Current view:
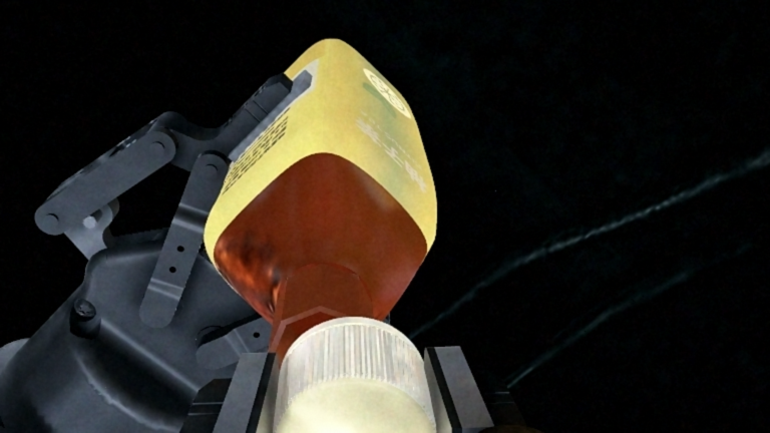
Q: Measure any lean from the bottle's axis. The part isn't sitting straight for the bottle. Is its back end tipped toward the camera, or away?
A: Toward
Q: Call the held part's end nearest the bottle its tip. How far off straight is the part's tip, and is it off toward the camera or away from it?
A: 7°, away from the camera
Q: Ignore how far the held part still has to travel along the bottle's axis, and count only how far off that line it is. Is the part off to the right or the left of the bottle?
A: It's off to the right.
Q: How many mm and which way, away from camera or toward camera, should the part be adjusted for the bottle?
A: 3.7 mm away from the camera.
